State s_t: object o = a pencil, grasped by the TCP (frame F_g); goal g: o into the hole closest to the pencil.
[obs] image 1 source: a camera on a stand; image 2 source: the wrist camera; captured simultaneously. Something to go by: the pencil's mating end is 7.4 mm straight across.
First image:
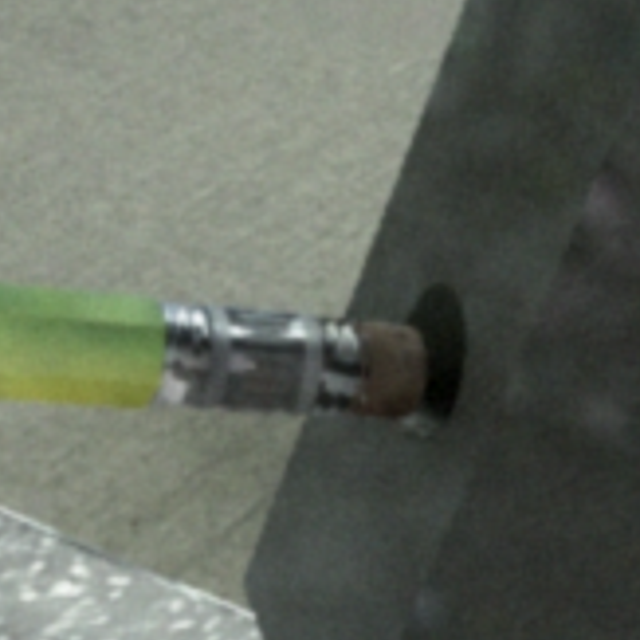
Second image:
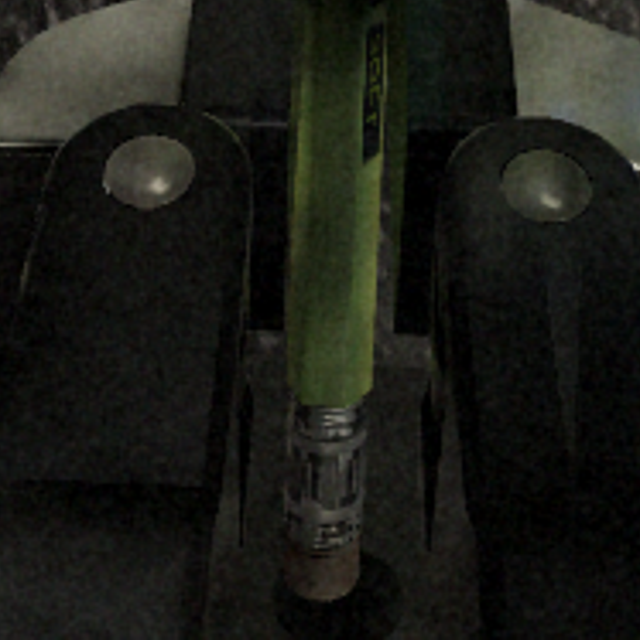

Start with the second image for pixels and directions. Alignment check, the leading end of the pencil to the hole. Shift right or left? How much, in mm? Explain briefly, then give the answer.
Leading end at [320, 577], hole at [338, 597]
Gap along the axis ≈ 1.9 mm
Pushed straight in, it lands at [319, 594]
Its miss has a component of 18.7 px left
Scale that way ≈ 10.98 px/mm
Offset = 18.7 / 10.98 = 1.7 mm
=> 1.7 mm right
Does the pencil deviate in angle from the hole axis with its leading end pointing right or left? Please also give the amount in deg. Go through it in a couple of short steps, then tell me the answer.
Leading end at [320, 577]
50 mm back along its center line: [342, 61]
If it were straight, that would be at [348, 83]
The difference has a component of 8.0 px left
At about 11.82 px/mm, that's 8.0 / 11.82 = 0.7 mm
Its back end leans asin(0.7 / 50) = 1° that way, so its leading end points right
=> 1° right
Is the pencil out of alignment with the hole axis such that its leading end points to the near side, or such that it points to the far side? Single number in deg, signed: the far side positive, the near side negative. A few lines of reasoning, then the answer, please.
Leading end at [320, 577]
50 mm back along its center line: [342, 61]
If it were straight, that would be at [348, 83]
The difference has a component of 23.0 px to the far side
At about 5.76 px/mm, that's 23.0 / 5.76 = 4.0 mm
Its back end leans asin(4.0 / 50) = 5° that way, so its leading end points to the near side
=> -5
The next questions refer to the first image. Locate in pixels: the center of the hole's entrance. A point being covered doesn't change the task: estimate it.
[428, 364]
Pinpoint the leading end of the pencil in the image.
[411, 373]
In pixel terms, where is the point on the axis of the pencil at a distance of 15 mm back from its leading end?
[213, 357]
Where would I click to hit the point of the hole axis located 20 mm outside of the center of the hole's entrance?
[170, 321]
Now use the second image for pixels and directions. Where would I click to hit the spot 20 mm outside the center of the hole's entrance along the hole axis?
[349, 410]
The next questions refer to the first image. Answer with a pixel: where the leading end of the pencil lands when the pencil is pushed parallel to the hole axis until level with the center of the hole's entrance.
[434, 376]
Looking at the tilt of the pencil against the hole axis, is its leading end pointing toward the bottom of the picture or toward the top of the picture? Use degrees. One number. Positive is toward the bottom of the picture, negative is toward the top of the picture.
-4
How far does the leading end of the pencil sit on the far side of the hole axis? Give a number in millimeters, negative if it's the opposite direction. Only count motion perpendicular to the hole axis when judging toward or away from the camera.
-1.5
